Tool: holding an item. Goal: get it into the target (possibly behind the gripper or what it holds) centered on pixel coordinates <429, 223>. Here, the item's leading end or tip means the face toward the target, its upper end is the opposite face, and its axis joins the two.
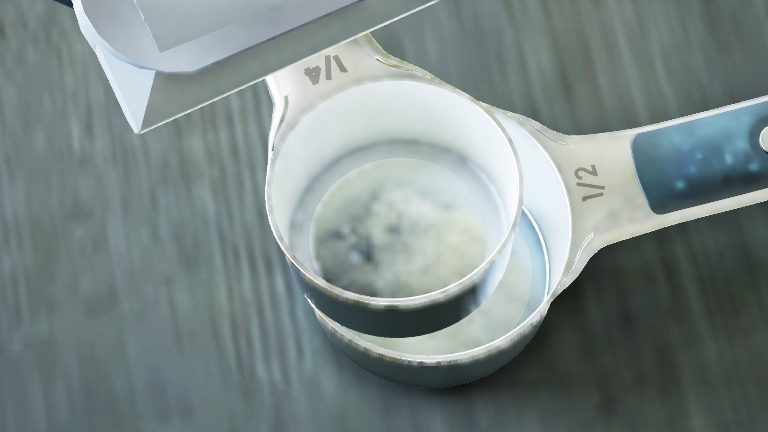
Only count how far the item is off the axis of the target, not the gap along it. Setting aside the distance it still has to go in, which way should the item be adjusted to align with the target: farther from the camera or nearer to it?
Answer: Farther

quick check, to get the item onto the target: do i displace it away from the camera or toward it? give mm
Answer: away from the camera, 14.4 mm

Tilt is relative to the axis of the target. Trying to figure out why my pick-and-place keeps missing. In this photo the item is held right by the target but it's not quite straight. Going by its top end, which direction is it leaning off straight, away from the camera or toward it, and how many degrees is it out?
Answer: Away from the camera, 4.4°

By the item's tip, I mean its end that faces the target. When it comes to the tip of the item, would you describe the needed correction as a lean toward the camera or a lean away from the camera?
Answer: Away

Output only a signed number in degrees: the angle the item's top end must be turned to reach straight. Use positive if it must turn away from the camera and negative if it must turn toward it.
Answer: -4.4

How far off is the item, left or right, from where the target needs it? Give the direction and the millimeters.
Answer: 7.6 mm left

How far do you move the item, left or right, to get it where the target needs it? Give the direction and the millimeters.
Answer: 7.6 mm right

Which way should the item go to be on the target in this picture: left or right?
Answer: right
